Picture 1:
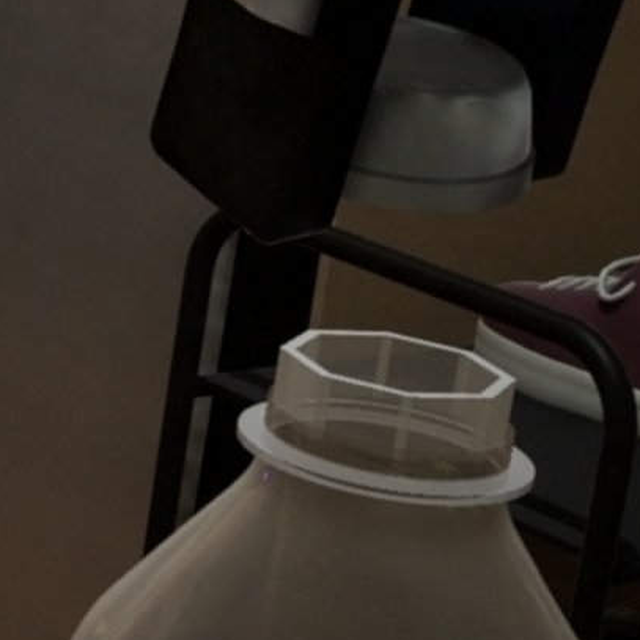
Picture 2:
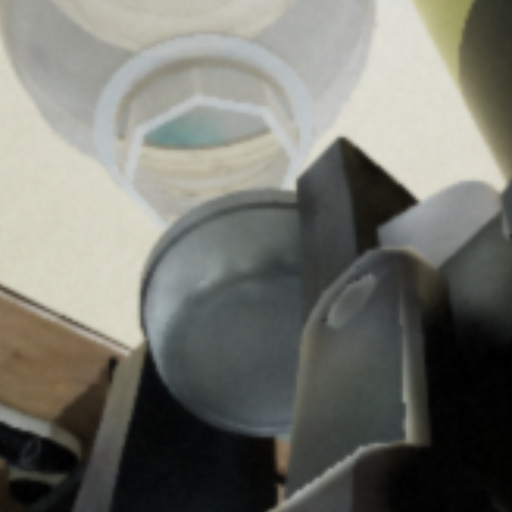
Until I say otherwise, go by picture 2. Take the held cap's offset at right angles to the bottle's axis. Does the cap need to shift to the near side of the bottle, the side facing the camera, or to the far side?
near
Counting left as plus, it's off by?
-4.2 mm
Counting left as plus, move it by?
4.2 mm
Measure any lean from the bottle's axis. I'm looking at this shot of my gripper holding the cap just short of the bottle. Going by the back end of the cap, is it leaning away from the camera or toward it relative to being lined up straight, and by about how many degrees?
Toward the camera, 10°
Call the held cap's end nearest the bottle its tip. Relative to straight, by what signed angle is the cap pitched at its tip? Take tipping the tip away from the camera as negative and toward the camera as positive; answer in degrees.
-10°
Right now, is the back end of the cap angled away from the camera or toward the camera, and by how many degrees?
Toward the camera, 10 degrees
